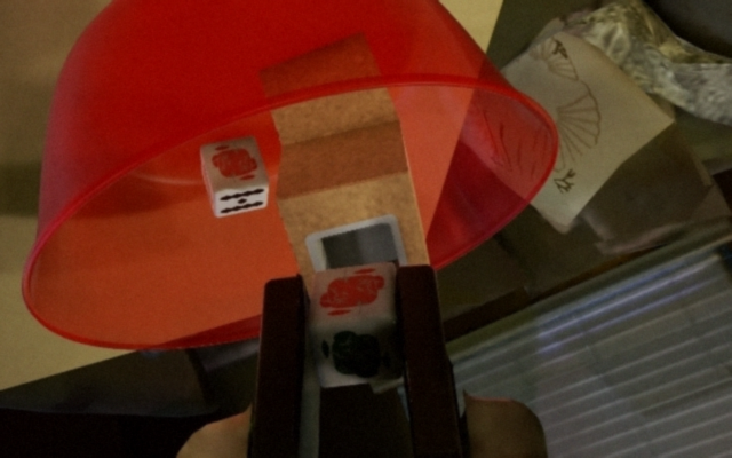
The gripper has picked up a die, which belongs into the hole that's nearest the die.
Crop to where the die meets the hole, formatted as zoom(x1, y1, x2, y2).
zoom(240, 140, 500, 400)
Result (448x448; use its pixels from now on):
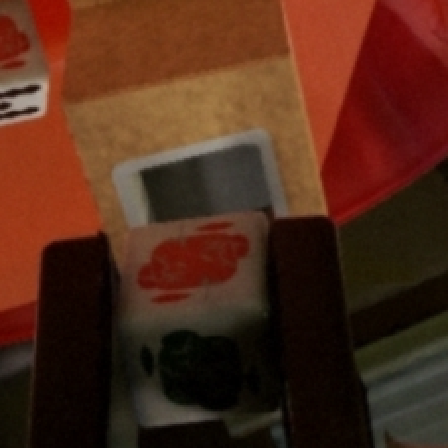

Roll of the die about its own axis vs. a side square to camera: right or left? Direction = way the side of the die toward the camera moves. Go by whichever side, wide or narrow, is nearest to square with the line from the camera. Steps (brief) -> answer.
Across its leading end, its midline runs from (134, 276) to (272, 263)
Square to the camera, that would run from (133, 270) to (272, 269)
So it's rolled about 6° left
Answer: Left

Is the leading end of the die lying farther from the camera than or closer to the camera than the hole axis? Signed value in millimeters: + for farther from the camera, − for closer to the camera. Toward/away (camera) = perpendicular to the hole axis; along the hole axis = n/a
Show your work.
Leading end at (203, 269), hole at (206, 210)
Gap along the axis ≈ 18.9 mm
Pushed straight in, it lands at (199, 175)
Its miss has a component of 35.8 px closer to the camera
Scale that way ≈ 6.39 px/mm
Offset = 35.8 / 6.39 = 5.6 mm
Answer: -5.6

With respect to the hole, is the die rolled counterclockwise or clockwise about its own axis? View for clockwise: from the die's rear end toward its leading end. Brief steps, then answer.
Across its leading end, its midline runs from (134, 276) to (272, 263)
Matched to the hole, that would run from (136, 282) to (271, 257)
So it's rolled about 7° clockwise
Answer: Clockwise

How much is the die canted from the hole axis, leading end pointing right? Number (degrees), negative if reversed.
1

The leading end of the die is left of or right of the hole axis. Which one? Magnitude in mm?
Left, 0.7 mm

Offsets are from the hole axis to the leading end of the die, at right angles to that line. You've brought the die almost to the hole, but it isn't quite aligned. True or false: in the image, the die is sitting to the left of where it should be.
True

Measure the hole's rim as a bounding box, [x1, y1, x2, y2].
[124, 141, 284, 275]

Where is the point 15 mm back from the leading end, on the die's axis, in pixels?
(204, 363)

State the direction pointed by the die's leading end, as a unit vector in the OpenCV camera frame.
[-0.01, -0.56, 0.83]

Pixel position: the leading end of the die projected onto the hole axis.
(211, 307)

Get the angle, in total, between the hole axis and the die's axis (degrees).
2°
